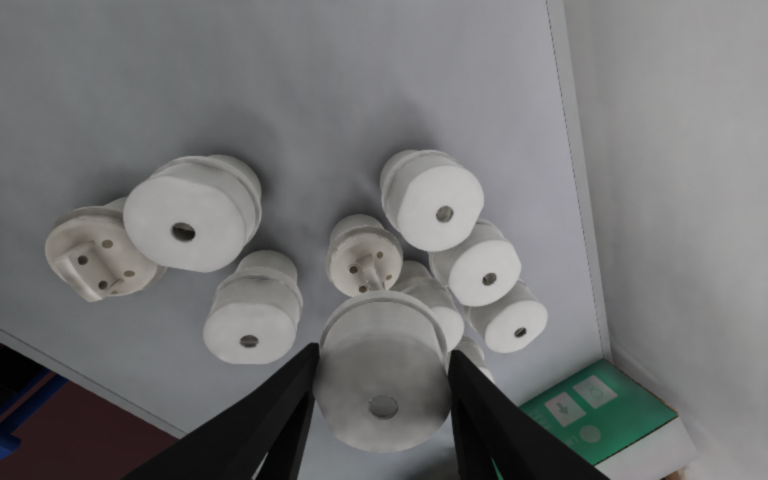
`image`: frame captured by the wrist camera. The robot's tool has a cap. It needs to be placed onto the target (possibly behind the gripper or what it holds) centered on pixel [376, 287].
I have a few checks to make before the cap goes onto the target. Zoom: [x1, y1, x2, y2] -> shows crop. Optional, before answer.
[270, 230, 520, 480]
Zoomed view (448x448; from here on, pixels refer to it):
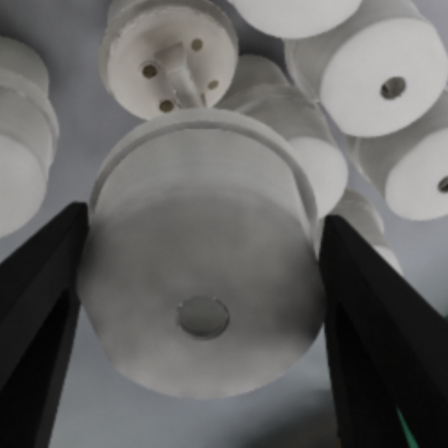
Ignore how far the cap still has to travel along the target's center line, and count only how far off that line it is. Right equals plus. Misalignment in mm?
-4.3 mm
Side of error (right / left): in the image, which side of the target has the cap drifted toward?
Left
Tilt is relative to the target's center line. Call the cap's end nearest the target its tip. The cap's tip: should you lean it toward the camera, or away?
toward
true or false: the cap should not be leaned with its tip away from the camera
true
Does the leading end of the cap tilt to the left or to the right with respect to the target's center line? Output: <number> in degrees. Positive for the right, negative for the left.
8
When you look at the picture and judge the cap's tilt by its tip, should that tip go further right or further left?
The tip should go further left.
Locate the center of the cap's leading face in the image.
x=202, y=209
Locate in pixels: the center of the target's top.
x=190, y=103
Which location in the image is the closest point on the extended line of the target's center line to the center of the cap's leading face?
x=221, y=206
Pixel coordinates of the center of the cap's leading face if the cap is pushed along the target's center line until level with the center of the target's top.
x=175, y=104
